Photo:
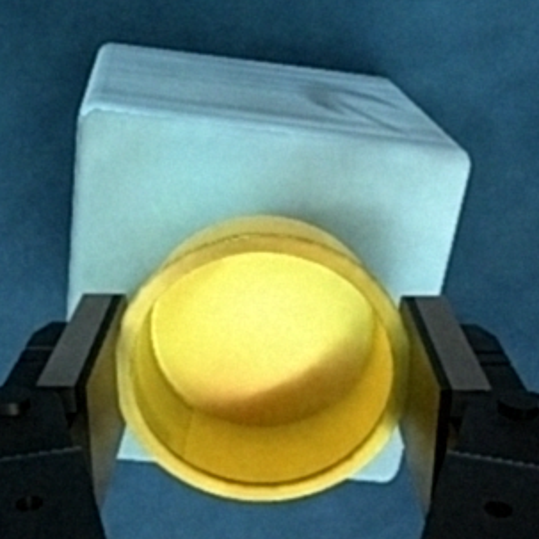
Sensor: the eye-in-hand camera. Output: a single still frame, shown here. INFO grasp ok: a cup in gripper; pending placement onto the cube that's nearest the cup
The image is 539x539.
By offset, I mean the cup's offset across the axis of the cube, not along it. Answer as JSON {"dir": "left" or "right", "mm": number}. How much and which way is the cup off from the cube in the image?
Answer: {"dir": "right", "mm": 0.7}
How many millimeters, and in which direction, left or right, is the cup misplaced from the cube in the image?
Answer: 0.7 mm, right
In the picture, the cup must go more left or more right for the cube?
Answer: More left
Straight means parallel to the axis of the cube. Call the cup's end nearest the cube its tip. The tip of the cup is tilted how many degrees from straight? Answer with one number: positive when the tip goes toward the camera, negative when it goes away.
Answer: -1.7°
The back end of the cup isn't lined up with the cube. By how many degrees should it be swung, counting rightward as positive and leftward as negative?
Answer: +5.3°
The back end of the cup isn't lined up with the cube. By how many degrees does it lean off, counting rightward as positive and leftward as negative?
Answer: -5.3°
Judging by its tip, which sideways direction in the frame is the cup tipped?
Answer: Right
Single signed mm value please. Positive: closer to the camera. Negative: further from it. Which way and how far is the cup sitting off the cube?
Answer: 3.3
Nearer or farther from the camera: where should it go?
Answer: farther
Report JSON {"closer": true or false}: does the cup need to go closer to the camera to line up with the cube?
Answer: {"closer": false}
